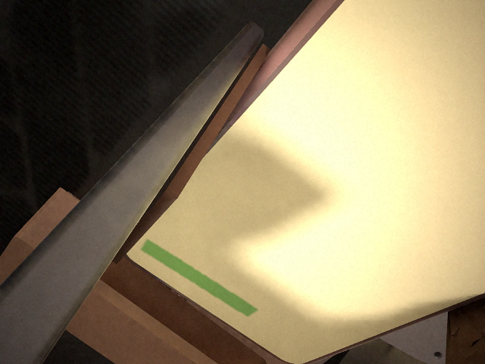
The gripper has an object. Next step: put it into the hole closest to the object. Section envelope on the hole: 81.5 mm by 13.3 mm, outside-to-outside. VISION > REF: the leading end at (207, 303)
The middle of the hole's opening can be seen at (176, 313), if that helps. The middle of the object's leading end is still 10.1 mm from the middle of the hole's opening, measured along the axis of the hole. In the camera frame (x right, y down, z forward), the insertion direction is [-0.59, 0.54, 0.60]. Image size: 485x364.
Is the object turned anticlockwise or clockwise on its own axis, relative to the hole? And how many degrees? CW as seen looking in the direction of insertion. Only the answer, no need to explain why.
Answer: 1 degree anticlockwise
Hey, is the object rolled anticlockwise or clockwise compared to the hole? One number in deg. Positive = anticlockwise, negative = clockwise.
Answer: 1
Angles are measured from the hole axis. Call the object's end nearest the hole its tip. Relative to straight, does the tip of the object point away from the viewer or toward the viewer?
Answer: away
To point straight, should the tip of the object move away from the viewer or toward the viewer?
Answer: toward
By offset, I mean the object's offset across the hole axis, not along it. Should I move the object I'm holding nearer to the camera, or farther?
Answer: I should move it nearer.
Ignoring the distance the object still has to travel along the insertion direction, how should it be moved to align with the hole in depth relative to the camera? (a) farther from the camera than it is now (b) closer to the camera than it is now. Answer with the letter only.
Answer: b
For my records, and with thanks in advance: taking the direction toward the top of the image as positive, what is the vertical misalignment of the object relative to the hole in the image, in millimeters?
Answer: -3.5 mm
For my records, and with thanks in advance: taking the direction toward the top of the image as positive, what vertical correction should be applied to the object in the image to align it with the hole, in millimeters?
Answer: +3.5 mm
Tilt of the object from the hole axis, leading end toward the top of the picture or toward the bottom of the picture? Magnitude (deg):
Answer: 1 degree up
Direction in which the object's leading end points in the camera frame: [-0.52, 0.48, 0.71]
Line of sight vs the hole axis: 38 degrees
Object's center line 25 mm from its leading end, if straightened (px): (252, 271)
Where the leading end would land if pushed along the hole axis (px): (191, 314)
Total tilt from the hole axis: 8 degrees
